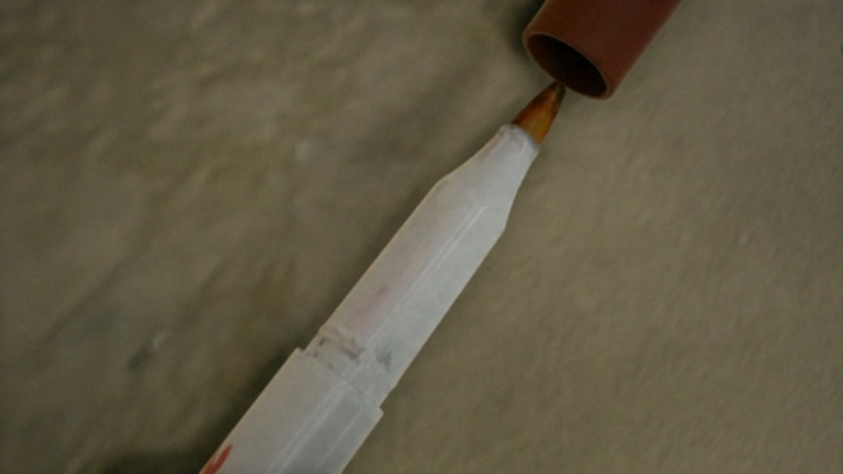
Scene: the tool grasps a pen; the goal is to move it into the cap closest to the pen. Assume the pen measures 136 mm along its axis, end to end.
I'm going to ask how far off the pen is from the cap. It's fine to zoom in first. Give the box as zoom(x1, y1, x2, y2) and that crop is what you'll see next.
zoom(280, 0, 680, 400)
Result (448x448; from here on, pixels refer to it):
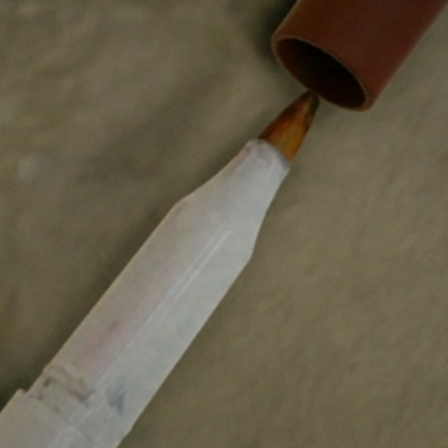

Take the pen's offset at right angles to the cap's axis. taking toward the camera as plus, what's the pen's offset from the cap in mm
-0.7 mm

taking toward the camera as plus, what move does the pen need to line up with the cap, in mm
+0.7 mm

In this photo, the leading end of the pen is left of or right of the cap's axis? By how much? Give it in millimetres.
0.7 mm right

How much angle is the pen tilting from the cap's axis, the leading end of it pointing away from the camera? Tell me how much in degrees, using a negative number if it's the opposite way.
5

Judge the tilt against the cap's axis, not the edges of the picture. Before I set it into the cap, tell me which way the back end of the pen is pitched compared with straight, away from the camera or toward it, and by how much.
Toward the camera by 5°
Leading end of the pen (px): [315, 93]
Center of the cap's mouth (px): [320, 73]
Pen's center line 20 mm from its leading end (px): [184, 268]
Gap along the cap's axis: 1.5 mm
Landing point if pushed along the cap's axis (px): [325, 80]
